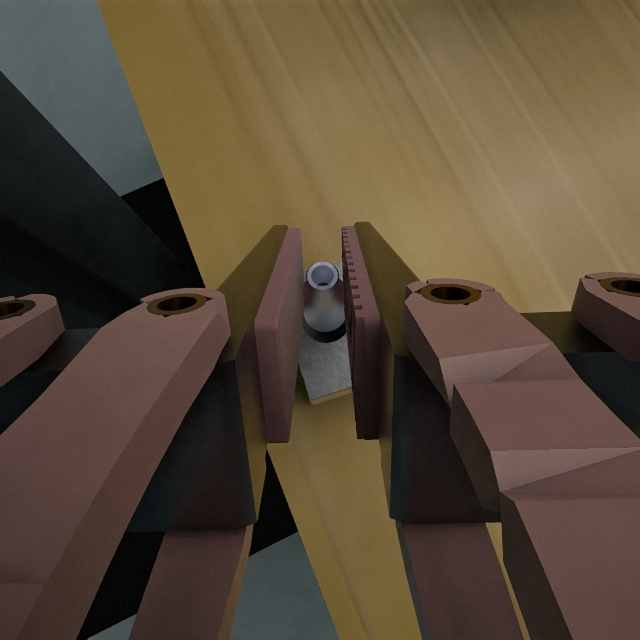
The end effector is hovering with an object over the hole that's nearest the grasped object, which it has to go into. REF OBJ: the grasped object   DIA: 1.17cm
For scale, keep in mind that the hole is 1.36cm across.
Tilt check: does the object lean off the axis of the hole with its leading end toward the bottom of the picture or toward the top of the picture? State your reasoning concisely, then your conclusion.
Leading end at x=325, y=311
20 mm back along its center line: x=323, y=284
If it were straight, that would be at x=323, y=290
The difference has a component of 6.5 px toward the top of the picture
At about 4.14 px/mm, that's 6.5 / 4.14 = 1.6 mm
Its tail end leans asin(1.6 / 20) = 5° that way, so its leading end points toward the bottom of the picture
Answer: Down
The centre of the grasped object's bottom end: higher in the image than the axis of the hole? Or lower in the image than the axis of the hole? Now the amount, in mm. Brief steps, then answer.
Leading end at x=325, y=311, hole at x=326, y=318
Gap along the axis ≈ 1.1 mm
Pushed straight in, it lands at x=325, y=312
Its miss has a component of 5.9 px toward the top of the picture
Scale that way ≈ 3.51 px/mm
Offset = 5.9 / 3.51 = 1.7 mm
Answer: Higher, 1.7 mm
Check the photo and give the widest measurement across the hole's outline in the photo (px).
49 px
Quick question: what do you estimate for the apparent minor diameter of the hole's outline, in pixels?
48 px
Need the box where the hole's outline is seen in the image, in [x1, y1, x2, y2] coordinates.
[301, 294, 350, 342]
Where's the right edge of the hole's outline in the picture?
x=351, y=318
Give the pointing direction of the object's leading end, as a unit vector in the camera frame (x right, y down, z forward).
[0.04, 0.30, 0.95]
